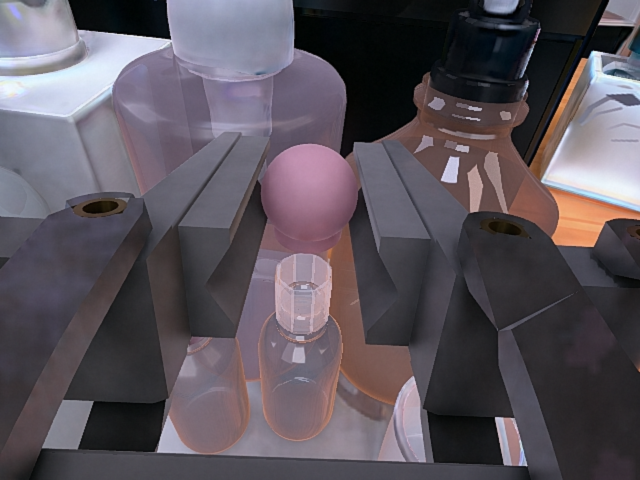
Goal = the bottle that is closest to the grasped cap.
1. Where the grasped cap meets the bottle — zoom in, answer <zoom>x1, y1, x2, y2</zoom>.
<zoom>190, 120, 400, 330</zoom>
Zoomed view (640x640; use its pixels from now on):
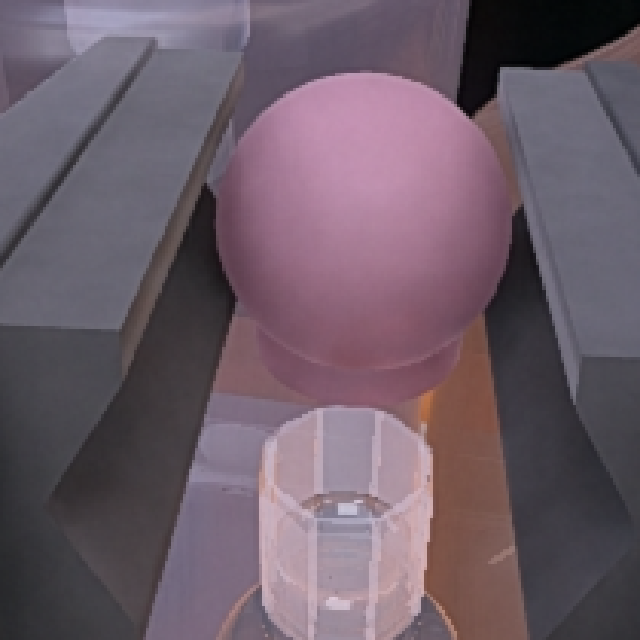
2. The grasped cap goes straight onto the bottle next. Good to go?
Yes. It's lined up and straight, so guide it straight on.
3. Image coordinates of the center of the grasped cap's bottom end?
(358, 337)
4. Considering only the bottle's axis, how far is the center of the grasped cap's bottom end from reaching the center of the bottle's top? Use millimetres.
16.9 mm
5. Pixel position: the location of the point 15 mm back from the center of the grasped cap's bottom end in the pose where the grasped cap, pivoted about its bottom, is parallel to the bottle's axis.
(365, 205)
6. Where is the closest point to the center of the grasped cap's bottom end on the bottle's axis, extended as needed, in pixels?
(354, 338)
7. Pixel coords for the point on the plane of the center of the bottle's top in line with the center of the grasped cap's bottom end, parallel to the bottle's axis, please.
(352, 461)
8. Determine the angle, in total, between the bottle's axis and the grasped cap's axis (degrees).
0.3
